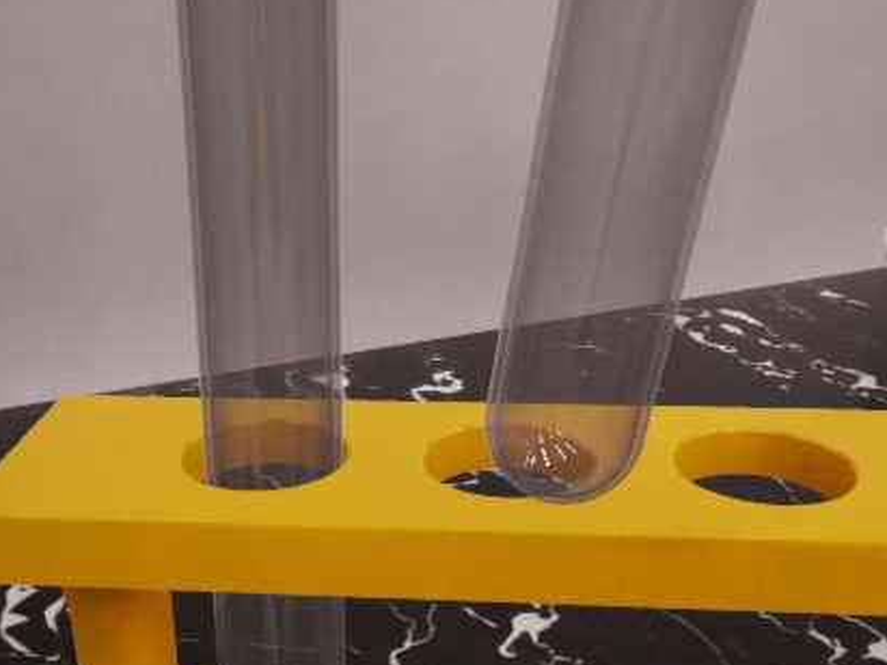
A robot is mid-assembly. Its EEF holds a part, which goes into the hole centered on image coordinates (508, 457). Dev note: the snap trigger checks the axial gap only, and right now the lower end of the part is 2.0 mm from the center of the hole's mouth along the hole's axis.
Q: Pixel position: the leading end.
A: (549, 492)
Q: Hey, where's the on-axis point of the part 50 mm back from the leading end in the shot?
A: (644, 51)
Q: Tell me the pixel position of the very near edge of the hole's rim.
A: (505, 496)
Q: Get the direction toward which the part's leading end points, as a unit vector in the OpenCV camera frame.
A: [-0.11, 0.88, 0.46]
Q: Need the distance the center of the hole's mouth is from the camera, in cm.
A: 14.6 cm
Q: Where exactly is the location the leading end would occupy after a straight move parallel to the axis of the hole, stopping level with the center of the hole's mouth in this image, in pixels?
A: (548, 507)
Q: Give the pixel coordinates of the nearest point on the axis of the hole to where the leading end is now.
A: (508, 443)
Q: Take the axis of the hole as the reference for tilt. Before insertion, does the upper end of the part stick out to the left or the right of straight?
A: right
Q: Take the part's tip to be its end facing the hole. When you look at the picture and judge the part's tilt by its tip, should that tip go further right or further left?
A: The tip should go further right.
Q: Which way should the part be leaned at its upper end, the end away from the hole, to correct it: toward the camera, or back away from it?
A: Back away from it
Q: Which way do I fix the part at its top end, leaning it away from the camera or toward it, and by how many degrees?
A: Away from the camera, 3.0°
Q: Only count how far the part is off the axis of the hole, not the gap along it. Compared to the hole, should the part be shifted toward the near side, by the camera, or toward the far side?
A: Toward the far side, 13 mm.
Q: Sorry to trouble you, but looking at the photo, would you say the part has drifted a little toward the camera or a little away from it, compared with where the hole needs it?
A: toward
